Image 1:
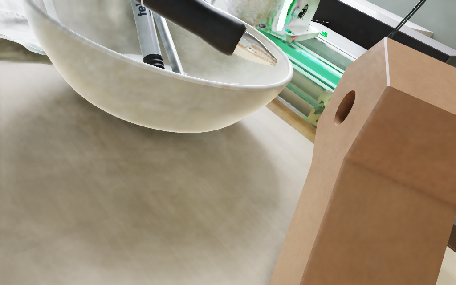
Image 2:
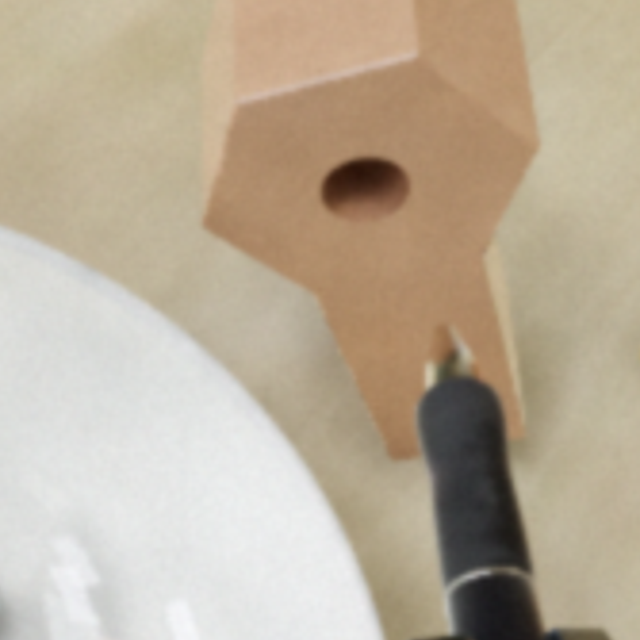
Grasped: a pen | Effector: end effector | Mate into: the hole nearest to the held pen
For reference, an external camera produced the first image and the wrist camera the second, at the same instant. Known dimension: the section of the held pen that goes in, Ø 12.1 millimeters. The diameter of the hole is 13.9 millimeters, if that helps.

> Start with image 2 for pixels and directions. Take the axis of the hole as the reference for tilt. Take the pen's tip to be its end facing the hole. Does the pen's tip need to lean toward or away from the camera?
It needs to lean toward the camera.
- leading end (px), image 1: (275, 63)
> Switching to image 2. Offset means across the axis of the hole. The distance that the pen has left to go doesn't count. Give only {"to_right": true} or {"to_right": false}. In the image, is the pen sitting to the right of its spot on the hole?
{"to_right": true}
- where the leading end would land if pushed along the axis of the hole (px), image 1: (358, 99)
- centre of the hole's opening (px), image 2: (365, 190)
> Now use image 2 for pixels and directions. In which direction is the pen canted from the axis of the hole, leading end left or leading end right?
left
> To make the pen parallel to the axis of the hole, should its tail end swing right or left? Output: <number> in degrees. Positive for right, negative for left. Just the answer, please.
-2
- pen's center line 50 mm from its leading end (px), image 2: (494, 620)
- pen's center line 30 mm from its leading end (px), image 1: (196, 16)
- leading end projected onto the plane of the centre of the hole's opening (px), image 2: (427, 173)
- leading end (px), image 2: (444, 329)
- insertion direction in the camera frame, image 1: [0.92, 0.39, 0.05]
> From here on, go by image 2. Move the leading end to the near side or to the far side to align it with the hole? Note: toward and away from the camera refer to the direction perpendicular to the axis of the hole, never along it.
far side
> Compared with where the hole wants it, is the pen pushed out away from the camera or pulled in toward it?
Pulled in
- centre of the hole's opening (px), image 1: (344, 107)
